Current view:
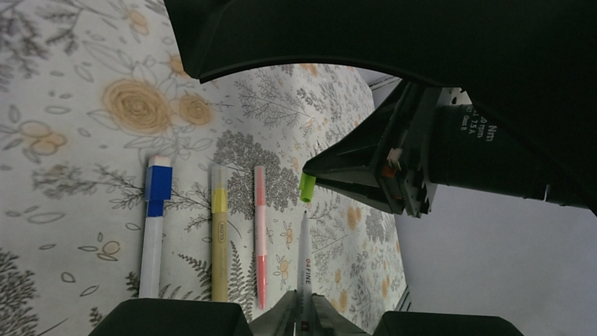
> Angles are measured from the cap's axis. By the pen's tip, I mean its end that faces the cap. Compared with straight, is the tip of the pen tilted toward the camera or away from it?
The tip is tilted 10° away from the camera.

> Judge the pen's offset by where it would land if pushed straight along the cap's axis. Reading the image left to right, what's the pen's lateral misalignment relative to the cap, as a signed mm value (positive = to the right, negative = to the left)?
+2.0 mm

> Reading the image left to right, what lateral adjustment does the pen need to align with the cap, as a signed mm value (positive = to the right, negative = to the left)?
-2.0 mm

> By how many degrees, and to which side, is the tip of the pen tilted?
9° to the left
